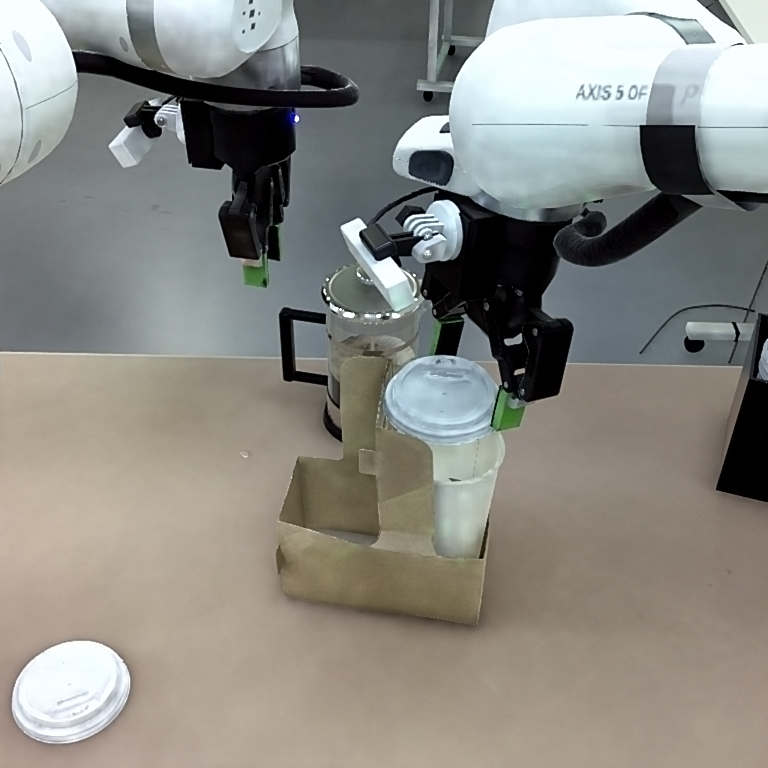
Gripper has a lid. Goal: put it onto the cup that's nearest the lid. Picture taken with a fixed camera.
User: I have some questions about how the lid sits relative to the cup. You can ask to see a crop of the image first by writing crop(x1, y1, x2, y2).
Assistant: crop(360, 330, 570, 540)
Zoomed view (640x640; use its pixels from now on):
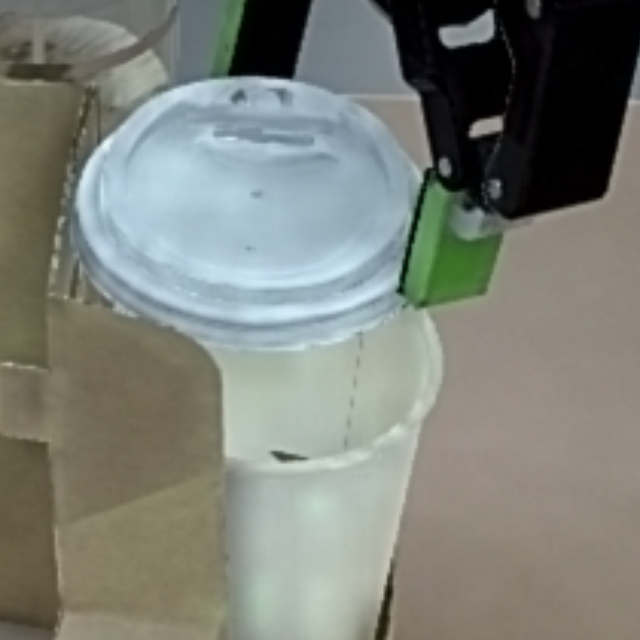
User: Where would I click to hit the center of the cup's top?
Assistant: (271, 347)
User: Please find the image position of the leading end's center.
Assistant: (253, 226)
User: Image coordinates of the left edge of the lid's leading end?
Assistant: (69, 212)
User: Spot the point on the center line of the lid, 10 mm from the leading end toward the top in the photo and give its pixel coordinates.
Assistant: (256, 195)
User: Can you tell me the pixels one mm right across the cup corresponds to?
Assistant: 3.8
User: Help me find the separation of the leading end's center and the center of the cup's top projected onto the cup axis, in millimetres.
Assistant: 44.4
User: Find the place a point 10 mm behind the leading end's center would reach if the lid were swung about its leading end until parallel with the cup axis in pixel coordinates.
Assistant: (255, 195)
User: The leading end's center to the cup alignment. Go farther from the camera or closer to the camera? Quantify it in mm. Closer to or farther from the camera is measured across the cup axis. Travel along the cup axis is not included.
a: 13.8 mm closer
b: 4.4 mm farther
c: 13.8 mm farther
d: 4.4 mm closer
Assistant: b
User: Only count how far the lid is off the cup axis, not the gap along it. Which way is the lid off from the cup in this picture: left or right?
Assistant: left
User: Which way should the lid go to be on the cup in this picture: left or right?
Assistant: right
